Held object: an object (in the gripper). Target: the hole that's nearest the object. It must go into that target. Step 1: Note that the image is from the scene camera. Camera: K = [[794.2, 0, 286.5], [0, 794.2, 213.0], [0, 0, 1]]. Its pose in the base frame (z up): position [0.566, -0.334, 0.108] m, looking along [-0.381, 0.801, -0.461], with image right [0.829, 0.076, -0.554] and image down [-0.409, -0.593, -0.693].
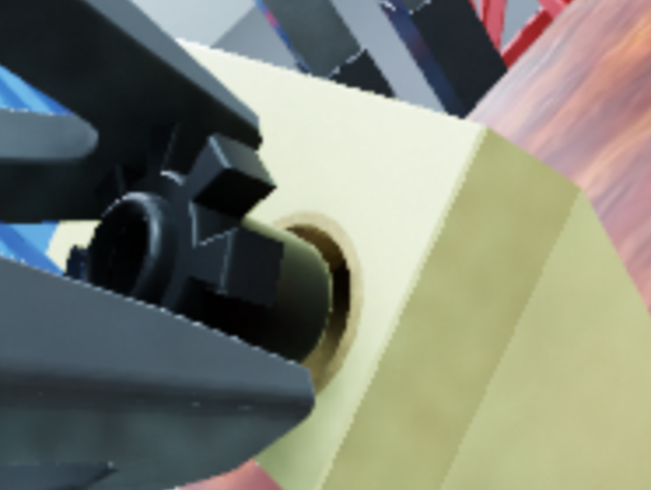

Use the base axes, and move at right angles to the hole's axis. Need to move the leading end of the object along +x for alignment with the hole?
No

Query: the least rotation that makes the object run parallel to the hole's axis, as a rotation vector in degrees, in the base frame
[0, 1, 0]

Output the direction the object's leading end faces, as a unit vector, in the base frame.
[0.24, 0.39, -0.89]

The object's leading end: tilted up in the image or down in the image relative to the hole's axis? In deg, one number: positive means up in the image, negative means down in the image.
+0.3

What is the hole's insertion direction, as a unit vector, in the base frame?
[0.22, 0.40, -0.89]

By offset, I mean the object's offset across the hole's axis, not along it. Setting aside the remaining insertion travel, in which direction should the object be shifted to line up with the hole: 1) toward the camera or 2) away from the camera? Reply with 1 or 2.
2

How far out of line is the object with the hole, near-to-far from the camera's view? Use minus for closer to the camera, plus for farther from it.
-3.1 mm

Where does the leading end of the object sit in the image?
(287, 308)

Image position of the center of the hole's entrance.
(285, 308)

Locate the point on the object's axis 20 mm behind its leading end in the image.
(113, 258)

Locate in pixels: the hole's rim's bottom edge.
(260, 393)

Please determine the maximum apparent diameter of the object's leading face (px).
139 px

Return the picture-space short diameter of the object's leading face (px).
92 px

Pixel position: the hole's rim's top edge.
(309, 224)

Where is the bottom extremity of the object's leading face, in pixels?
(267, 376)

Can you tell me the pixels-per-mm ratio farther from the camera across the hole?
6.5

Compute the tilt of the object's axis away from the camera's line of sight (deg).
48.6 degrees

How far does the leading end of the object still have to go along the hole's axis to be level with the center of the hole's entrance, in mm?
2.6 mm

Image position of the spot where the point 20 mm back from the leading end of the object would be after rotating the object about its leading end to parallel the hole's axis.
(116, 257)
